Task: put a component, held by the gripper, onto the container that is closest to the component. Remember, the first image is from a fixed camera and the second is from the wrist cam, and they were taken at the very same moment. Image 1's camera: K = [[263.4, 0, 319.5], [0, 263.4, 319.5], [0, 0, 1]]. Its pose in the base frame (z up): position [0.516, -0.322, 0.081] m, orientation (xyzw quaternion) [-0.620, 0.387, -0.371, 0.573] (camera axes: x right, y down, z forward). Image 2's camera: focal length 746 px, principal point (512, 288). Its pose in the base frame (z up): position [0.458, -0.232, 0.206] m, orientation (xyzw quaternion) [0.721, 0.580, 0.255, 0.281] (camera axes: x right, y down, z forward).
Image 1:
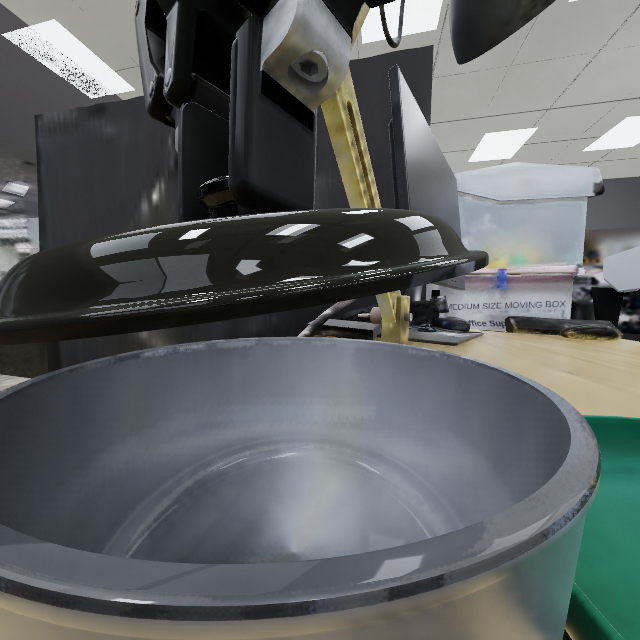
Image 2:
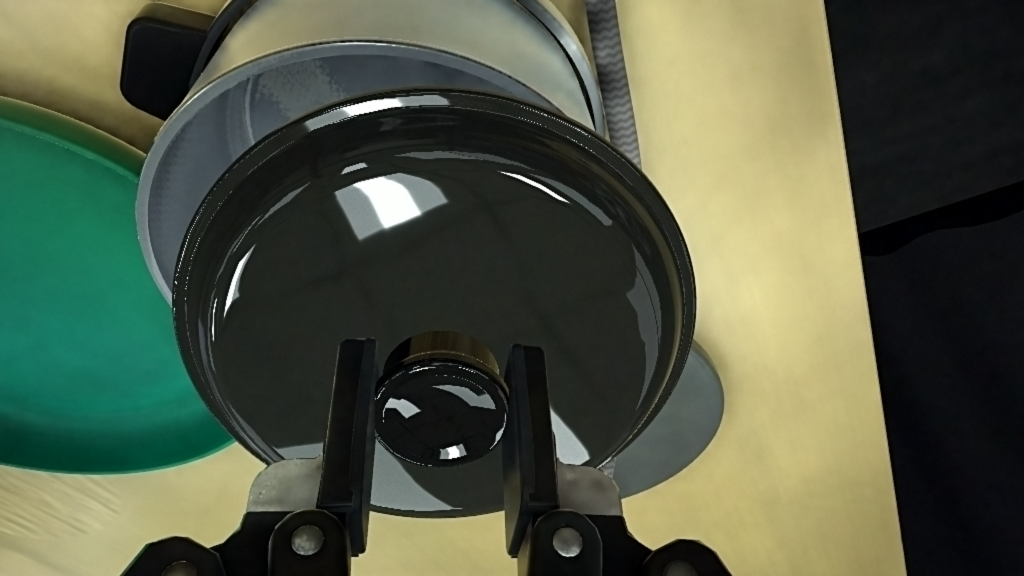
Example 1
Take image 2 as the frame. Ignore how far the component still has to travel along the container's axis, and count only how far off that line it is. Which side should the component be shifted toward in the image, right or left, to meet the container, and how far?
Left, 14 mm

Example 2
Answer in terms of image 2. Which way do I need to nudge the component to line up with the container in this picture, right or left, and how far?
Left, 14 mm

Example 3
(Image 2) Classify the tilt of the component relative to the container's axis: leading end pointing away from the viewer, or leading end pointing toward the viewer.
away

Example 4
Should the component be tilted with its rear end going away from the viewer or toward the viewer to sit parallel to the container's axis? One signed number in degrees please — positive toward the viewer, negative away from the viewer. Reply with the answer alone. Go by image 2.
-11.6

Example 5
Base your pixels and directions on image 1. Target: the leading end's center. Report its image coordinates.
(265, 283)

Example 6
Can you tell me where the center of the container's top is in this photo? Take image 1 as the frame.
(295, 364)

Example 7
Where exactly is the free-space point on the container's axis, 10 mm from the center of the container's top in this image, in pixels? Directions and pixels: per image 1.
(295, 330)

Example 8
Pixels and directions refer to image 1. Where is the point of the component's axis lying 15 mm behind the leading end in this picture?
(257, 235)

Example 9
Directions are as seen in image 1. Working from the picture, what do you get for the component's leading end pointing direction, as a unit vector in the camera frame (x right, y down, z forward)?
[0.13, 0.97, 0.21]

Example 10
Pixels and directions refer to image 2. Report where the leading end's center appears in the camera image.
(442, 337)

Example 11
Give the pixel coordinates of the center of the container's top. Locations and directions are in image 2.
(388, 266)

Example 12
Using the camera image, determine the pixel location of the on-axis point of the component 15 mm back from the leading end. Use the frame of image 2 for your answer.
(441, 377)

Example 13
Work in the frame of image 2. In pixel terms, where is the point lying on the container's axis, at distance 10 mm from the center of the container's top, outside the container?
(385, 293)

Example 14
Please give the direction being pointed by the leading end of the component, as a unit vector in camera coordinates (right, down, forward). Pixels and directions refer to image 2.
[-0.07, -0.54, 0.84]

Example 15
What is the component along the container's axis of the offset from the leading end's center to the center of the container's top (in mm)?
24 mm

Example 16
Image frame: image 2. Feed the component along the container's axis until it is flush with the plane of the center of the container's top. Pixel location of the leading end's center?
(444, 268)

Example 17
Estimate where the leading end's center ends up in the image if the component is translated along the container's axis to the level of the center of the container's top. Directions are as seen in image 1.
(265, 357)
